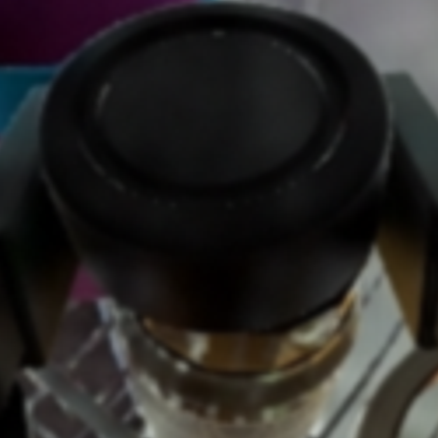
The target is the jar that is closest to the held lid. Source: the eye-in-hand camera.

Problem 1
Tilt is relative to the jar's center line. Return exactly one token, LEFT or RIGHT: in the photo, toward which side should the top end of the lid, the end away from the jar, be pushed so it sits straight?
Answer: RIGHT

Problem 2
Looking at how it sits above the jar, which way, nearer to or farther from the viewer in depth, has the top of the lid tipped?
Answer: Away from the viewer

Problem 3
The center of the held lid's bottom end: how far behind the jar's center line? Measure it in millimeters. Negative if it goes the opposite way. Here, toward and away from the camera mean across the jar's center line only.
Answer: -0.6

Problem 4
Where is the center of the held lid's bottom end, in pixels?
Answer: (223, 197)

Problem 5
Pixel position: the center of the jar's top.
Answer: (244, 222)

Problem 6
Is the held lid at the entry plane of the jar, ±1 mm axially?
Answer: no

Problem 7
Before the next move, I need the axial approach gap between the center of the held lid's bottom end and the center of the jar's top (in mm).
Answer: 7.0

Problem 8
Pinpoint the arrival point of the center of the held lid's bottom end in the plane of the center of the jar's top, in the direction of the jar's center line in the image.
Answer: (222, 223)

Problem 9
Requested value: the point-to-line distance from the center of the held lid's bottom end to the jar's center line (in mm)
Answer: 3.3
